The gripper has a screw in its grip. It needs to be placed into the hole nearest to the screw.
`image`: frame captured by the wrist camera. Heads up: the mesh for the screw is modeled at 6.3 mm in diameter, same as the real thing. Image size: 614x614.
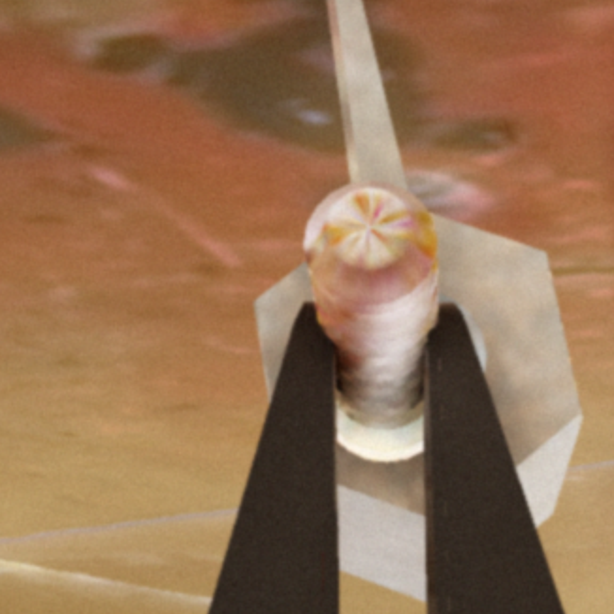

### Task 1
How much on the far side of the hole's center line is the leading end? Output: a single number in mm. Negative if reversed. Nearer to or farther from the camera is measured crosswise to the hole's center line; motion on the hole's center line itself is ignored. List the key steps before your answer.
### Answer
Leading end at [387, 403], hole at [415, 355]
Gap along the axis ≈ 2.3 mm
Pushed straight in, it lands at [387, 415]
Its miss has a component of 59.6 px toward the camera
Scale that way ≈ 19.36 px/mm
Offset = 59.6 / 19.36 = 3.1 mm
Final answer: -3.1
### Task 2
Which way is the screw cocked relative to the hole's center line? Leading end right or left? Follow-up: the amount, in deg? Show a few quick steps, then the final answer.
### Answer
Leading end at [387, 403]
20 mm back along its center line: [372, 260]
If it were straight, that would be at [380, 266]
The difference has a component of 8.3 px left
At about 25.68 px/mm, that's 8.3 / 25.68 = 0.3 mm
Its tail end leans asin(0.3 / 20) = 1° that way, so its leading end points right
Final answer: 1 degree right
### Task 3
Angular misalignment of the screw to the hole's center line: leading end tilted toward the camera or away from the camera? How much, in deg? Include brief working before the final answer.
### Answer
Leading end at [387, 403]
20 mm back along its center line: [372, 260]
If it were straight, that would be at [380, 266]
The difference has a component of 5.5 px away from the camera
At about 24.21 px/mm, that's 5.5 / 24.21 = 0.2 mm
Its tail end leans asin(0.2 / 20) = 1° that way, so its leading end points toward the camera
Final answer: 1 degree toward
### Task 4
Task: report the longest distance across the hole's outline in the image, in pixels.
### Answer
142
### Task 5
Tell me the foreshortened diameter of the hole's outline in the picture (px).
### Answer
135
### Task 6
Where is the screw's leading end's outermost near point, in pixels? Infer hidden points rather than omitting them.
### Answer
[388, 468]
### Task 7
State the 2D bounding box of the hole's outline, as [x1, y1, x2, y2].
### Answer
[344, 288, 486, 425]
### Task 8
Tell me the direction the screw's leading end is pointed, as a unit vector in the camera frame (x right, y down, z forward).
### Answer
[0.06, 0.38, 0.92]
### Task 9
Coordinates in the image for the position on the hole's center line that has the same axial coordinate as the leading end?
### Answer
[415, 342]
